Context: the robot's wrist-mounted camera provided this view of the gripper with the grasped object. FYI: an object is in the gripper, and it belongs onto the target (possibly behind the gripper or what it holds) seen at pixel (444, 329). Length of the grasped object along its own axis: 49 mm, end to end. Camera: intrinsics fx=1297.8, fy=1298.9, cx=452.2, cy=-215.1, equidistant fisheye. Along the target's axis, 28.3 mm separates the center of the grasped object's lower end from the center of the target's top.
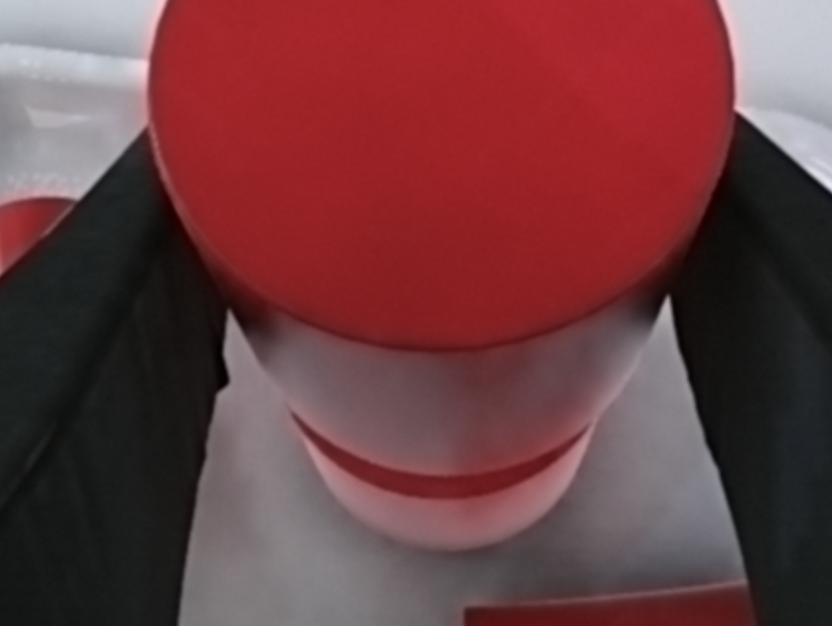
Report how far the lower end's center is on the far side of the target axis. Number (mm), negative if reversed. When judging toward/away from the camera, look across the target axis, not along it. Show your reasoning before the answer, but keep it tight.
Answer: Lower end at (448, 275), target at (444, 329)
Gap along the axis ≈ 28.3 mm
Pushed straight on, it lands at (450, 348)
Its miss has a component of 19.2 px towards the camera
Scale that way ≈ 7.29 px/mm
Offset = 19.2 / 7.29 = 2.6 mm
Answer: -2.6
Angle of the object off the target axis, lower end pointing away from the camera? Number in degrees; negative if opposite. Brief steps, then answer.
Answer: Lower end at (448, 275)
30 mm back along its center line: (443, 164)
If it were straight, that would be at (445, 159)
The difference has a component of 4.4 px towards the camera
At about 10.22 px/mm, that's 4.4 / 10.22 = 0.4 mm
Its back end leans asin(0.4 / 30) = 1° that way, so its lower end points away from the camera
Answer: 1
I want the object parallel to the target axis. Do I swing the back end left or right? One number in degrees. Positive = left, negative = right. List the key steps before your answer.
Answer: Lower end at (448, 275)
30 mm back along its center line: (443, 164)
If it were straight, that would be at (445, 159)
The difference has a component of 1.4 px left
At about 11.42 px/mm, that's 1.4 / 11.42 = 0.1 mm
Its back end leans asin(0.1 / 30) = 0° that way
Answer: 0
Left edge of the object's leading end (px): (241, 278)
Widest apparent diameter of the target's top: 349 px
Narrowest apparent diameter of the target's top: 322 px
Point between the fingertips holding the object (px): (444, 204)
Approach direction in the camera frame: [0.01, 0.66, 0.75]
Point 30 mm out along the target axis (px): (440, 247)
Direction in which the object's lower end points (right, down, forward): [0.01, 0.65, 0.76]
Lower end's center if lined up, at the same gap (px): (440, 252)
